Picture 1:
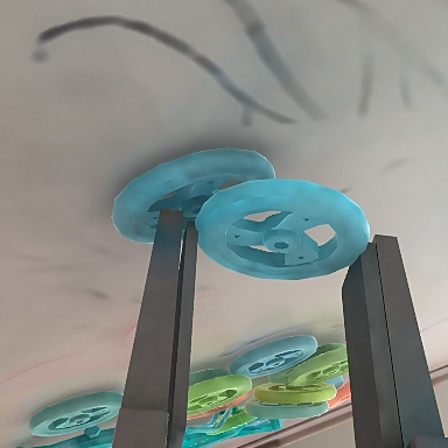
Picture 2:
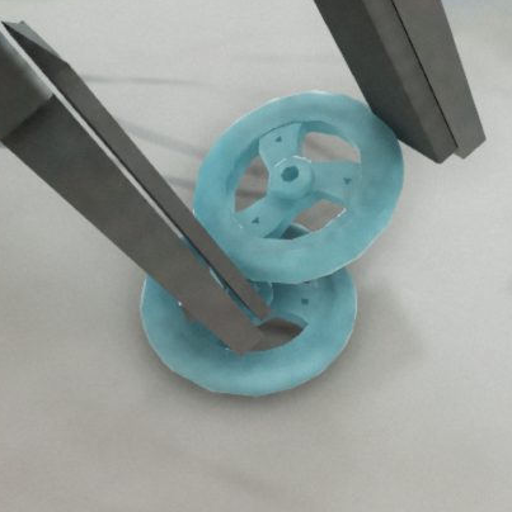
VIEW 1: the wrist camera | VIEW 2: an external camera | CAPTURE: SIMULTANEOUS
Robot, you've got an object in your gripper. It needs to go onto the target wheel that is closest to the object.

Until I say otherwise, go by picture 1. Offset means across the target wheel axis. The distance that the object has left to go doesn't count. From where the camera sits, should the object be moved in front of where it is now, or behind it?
behind

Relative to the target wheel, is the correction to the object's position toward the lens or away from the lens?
Away from the lens

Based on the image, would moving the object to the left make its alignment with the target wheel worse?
No

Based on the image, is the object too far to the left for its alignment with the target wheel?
No

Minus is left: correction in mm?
-13.6 mm

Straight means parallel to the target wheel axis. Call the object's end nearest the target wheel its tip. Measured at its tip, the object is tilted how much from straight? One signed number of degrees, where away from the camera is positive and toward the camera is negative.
+12°

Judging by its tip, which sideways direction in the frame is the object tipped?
Right

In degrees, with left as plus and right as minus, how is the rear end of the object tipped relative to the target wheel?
+19°

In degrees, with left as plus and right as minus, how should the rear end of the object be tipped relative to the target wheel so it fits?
-19°
